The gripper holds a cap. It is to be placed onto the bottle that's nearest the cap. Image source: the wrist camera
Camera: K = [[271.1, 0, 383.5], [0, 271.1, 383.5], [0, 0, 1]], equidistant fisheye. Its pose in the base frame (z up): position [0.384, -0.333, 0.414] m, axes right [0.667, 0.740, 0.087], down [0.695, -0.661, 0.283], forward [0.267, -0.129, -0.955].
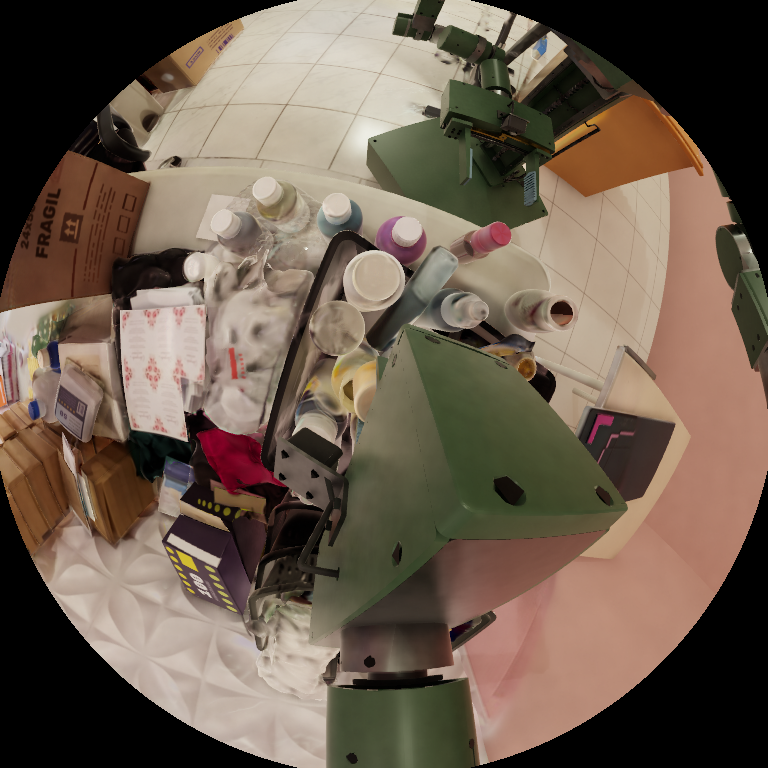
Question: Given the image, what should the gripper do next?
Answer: Tilt the cap's back end 14° towards the camera, pivoting on its leading end. Shift the cap 16.3 mm left and 13.3 mm away from the camera. Then guide it straight on.

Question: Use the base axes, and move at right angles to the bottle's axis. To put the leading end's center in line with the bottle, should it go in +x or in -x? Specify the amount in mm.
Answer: +x, 0.6 mm

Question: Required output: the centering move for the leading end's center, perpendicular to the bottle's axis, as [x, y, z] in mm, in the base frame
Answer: [0.6, -21.0, 0.0]

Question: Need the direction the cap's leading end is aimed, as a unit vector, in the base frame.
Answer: [-0.21, 0.13, -0.97]

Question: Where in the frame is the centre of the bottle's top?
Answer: [358, 396]

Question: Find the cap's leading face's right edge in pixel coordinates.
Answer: [402, 379]

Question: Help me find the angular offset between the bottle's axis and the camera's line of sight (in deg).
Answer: 19°

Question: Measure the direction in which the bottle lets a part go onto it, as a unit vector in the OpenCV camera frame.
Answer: [-0.09, -0.28, 0.96]

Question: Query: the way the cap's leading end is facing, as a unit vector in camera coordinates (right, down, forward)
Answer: [-0.13, -0.51, 0.85]

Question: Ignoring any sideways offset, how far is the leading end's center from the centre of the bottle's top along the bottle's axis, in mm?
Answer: Can't tell exactly from this far: about 0 to 22 mm. A closer look would help.

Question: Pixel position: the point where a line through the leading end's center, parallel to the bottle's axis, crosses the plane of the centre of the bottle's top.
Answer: [376, 379]

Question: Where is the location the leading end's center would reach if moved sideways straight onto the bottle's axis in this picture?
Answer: [358, 399]

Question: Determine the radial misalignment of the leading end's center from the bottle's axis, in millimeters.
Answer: 21.0 mm

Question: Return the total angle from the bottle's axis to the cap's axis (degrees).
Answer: 14°
